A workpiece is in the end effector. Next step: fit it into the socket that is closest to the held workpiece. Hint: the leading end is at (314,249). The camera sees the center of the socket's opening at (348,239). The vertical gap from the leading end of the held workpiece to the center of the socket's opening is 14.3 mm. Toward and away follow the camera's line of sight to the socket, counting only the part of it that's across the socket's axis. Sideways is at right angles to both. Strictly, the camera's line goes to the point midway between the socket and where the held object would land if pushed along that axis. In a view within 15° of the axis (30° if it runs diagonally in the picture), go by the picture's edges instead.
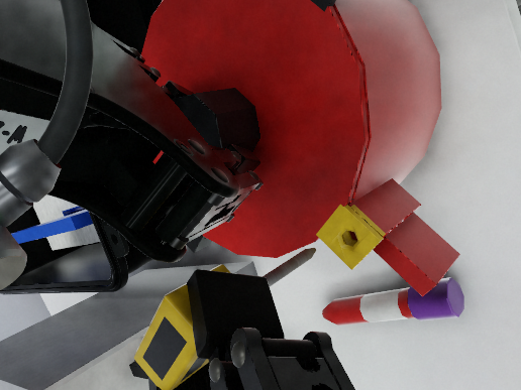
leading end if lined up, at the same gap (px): (329,253)
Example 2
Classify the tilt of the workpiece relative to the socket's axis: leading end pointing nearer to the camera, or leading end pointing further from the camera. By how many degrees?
1° further
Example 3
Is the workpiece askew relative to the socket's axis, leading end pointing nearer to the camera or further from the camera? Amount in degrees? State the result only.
1° further
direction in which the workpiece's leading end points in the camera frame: [0.61, -0.36, 0.71]
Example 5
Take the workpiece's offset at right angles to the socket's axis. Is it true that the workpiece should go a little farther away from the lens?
No
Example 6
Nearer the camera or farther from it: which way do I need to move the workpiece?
Nearer the camera.
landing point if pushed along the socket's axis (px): (333,236)
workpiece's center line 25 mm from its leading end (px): (275,275)
